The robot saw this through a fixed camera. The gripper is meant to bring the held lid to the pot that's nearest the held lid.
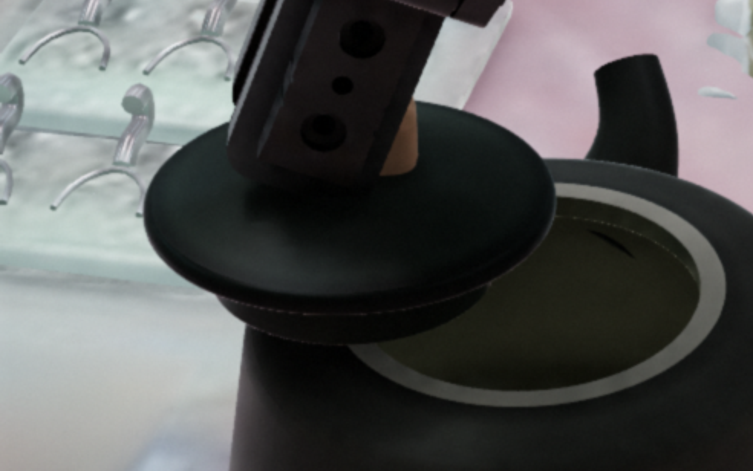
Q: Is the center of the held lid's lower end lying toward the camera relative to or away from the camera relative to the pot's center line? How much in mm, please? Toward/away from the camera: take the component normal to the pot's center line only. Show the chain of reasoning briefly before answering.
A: Lower end at (353, 270), pot at (528, 288)
Gap along the axis ≈ 3.1 mm
Pushed straight in, it lands at (354, 287)
Its miss has a component of 13.5 px away from the camera
Scale that way ≈ 3.82 px/mm
Offset = 13.5 / 3.82 = 3.5 mm
Final answer: 3.5 mm away
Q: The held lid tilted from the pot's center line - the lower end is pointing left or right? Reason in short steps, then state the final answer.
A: Lower end at (353, 270)
10 mm back along its center line: (350, 212)
If it were straight, that would be at (348, 214)
The difference has a component of 2.2 px right
At about 6.86 px/mm, that's 2.2 / 6.86 = 0.3 mm
Its upper end leans asin(0.3 / 10) = 2° that way, so its lower end points left
Final answer: Left
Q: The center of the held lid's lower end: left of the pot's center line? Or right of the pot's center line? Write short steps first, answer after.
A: Lower end at (353, 270), pot at (528, 288)
Gap along the axis ≈ 3.1 mm
Pushed straight in, it lands at (354, 287)
Its miss has a component of 173.4 px left
Scale that way ≈ 6.79 px/mm
Offset = 173.4 / 6.79 = 25.5 mm
Final answer: Left
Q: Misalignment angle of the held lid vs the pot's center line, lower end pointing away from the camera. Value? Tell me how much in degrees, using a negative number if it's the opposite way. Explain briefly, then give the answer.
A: If it were straight, the held lid would be seen about 56° from end-on
It's seen about 59° from end-on
Its upper end leans 59 - 56 = 3° away from the camera, so its lower end points toward the camera
Final answer: -3
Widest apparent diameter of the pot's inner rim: 345 px
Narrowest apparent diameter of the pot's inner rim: 194 px
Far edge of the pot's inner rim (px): (518, 195)
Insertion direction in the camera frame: [0.05, 0.84, 0.54]
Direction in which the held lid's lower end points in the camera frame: [0.02, 0.87, 0.49]
